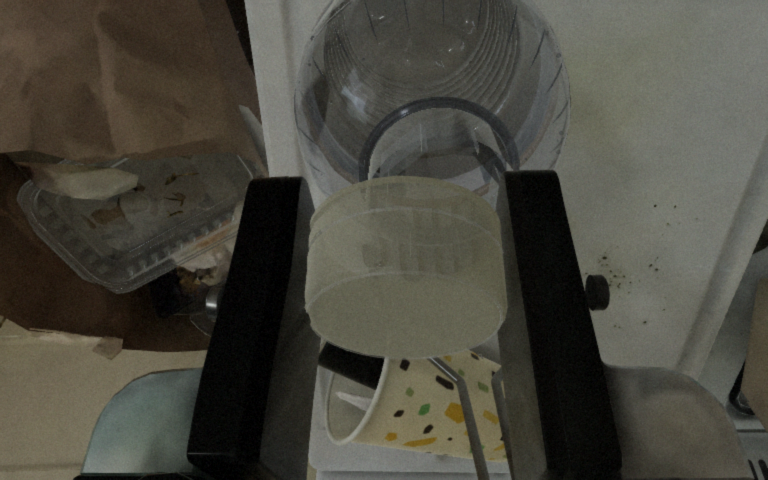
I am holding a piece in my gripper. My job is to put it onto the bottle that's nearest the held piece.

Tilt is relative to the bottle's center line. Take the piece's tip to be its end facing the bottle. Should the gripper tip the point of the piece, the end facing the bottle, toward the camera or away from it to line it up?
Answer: Away from it
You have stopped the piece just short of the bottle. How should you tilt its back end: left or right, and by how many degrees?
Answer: Right, 2.6°
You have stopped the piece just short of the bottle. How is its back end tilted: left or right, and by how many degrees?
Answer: Left, 2.6°
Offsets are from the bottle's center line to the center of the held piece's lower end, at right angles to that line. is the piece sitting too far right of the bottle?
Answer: no
